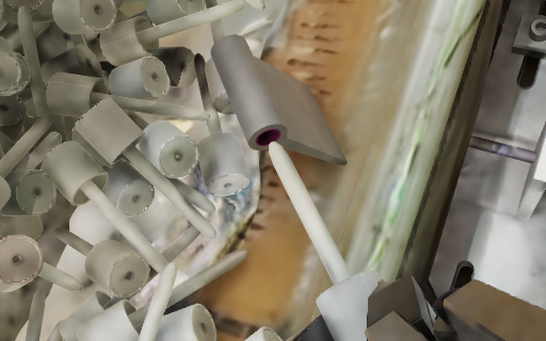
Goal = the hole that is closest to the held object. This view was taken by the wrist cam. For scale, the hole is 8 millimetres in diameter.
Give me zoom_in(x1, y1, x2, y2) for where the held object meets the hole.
zoom_in(200, 90, 340, 230)
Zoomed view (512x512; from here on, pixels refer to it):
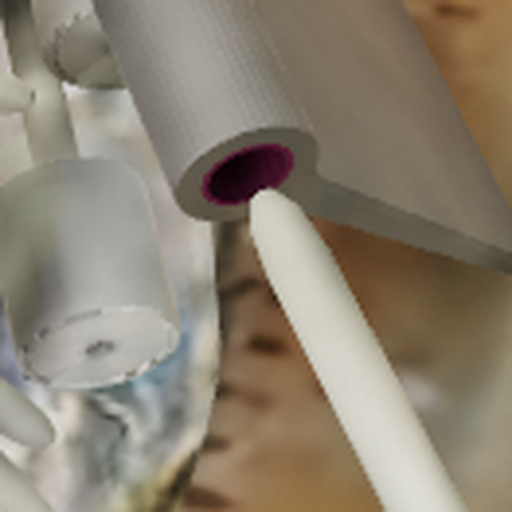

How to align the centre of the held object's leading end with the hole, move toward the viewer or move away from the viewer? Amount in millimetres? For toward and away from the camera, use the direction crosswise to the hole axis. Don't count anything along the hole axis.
6.0 mm away

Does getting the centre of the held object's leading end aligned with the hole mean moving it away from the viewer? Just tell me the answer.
Yes

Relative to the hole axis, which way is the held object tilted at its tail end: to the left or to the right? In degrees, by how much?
3° right

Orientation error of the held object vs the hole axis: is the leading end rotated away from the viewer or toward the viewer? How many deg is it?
3° toward

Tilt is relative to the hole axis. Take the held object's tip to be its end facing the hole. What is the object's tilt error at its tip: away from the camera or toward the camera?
The tip is off by 3° toward the camera.
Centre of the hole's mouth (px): (247, 175)
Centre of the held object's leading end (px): (261, 193)
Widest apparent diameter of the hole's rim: 86 px
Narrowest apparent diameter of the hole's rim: 44 px
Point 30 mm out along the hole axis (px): (367, 442)
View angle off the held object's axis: 62°
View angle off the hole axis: 58°
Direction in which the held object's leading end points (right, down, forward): [-0.40, -0.81, 0.43]
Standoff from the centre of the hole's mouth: 6.1 mm
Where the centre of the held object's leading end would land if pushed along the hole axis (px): (238, 141)
